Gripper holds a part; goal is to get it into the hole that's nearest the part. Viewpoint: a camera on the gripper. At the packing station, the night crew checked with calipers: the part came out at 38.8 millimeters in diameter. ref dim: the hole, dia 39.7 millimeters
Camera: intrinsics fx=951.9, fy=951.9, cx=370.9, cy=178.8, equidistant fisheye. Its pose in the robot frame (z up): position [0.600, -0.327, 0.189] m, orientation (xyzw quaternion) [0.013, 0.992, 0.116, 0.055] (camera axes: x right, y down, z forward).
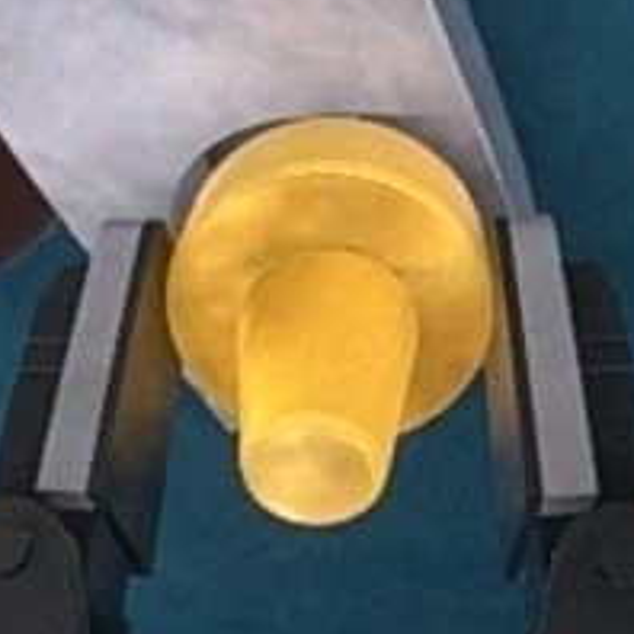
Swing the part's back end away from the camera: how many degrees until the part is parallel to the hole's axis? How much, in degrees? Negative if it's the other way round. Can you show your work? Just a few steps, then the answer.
If it were straight, the part would be seen about 42° from end-on
It's seen about 28° from end-on
Its back end leans 42 - 28 = 14° towards the camera, so its leading end points away from the camera
So: 14
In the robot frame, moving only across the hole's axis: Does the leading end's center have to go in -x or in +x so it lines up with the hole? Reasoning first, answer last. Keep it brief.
Move right ≈ -3.7 mm, along [-0.99, 0.09, -0.15]
Move away from the camera ≈ 3.9 mm, along [0.14, 0.90, -0.41]
x: -3.7 × -0.99 + 3.9 × 0.14 = 4.2 mm
So: +x
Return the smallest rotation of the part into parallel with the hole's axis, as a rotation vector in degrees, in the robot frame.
[-15, -1, -1]
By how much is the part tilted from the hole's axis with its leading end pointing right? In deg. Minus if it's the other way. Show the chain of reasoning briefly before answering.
Leading end at (335, 253)
30 mm back along its center line: (322, 385)
If it were straight, that would be at (332, 437)
The difference has a component of 12.1 px left
At about 9.38 px/mm, that's 12.1 / 9.38 = 1.3 mm
Its back end leans asin(1.3 / 30) = 2° that way, so its leading end points right
So: 2
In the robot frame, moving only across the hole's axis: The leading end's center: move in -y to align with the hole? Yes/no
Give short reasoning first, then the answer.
Move right ≈ -3.7 mm, along [-0.99, 0.09, -0.15]
Move away from the camera ≈ 3.9 mm, along [0.14, 0.90, -0.41]
y: -3.7 × 0.09 + 3.9 × 0.9 = 3.2 mm
So: no
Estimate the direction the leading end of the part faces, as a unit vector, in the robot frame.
[0.09, -0.17, -0.98]
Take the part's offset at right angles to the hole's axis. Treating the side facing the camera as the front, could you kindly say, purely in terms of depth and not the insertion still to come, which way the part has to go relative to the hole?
Toward the back
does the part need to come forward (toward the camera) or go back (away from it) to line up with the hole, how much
back, 3.9 mm
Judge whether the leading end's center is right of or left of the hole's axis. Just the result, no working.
right
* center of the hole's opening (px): (309, 234)
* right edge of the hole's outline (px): (449, 239)
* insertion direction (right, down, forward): [-0.02, -0.62, 0.79]
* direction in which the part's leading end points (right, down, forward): [0.01, -0.39, 0.92]
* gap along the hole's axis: 8.0 mm
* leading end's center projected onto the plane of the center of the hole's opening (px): (336, 214)
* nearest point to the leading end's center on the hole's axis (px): (306, 273)
